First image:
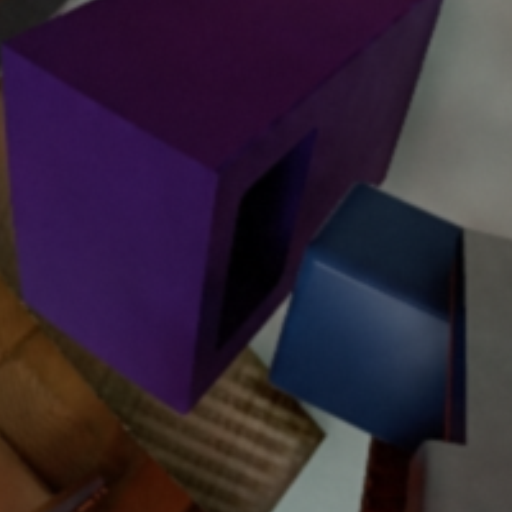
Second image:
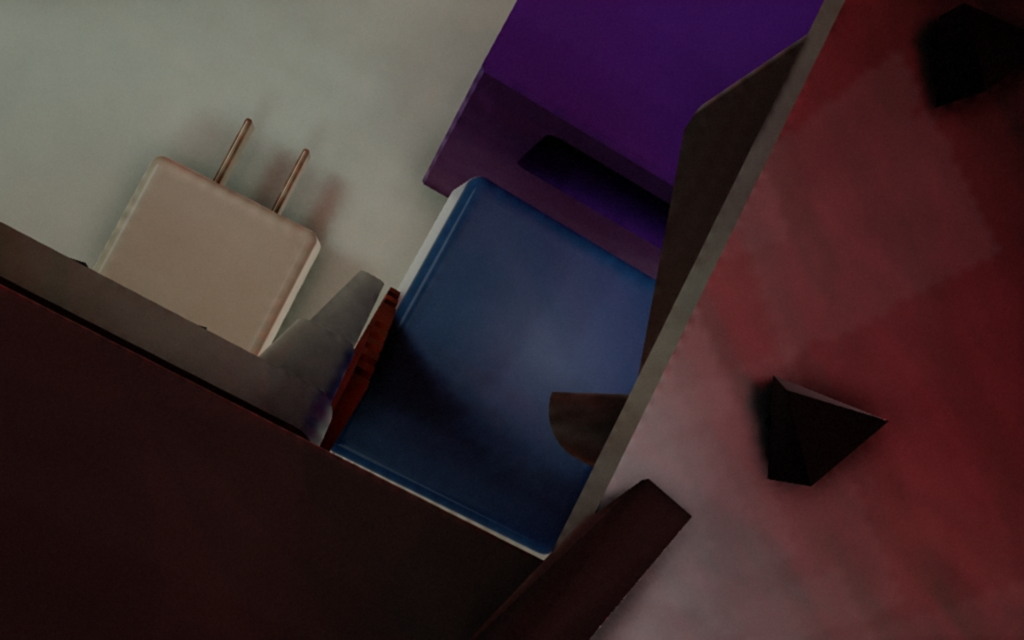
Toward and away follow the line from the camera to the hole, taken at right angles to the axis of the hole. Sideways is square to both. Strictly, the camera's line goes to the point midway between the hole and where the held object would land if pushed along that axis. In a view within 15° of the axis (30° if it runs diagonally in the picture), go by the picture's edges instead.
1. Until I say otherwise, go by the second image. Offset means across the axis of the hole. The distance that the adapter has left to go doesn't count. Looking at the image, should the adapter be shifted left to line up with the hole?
No
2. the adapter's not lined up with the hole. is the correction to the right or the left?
to the right
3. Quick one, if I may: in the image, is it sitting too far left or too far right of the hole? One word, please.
left
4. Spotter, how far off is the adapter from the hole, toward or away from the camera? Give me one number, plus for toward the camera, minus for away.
-1.8 mm
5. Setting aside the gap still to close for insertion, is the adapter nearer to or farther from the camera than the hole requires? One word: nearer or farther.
farther
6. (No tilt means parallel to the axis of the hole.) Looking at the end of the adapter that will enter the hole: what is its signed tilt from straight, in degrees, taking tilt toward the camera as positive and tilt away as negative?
3°
